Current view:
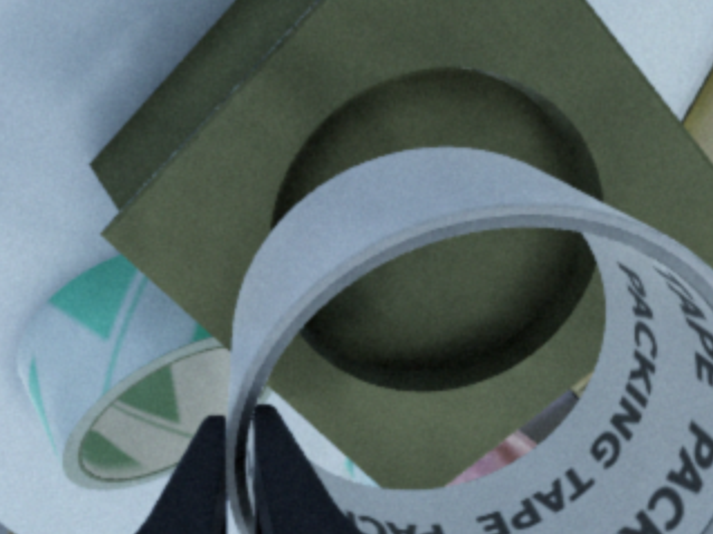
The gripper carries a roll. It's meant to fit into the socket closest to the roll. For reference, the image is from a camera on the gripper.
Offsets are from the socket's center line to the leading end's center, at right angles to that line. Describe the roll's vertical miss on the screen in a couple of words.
Too far down
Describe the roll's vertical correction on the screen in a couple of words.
Move it up
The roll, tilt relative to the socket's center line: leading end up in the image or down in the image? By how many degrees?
up, 2.0°
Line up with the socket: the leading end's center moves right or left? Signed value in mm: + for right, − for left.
9.2
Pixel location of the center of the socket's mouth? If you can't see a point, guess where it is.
[435, 242]
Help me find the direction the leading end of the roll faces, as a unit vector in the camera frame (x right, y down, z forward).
[0.00, -0.38, 0.92]
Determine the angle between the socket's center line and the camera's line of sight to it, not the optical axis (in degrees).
20.3°
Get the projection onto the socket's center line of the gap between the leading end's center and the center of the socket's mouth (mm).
33.6 mm
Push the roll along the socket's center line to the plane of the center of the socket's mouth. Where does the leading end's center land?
[395, 292]
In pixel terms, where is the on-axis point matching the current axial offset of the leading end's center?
[474, 283]
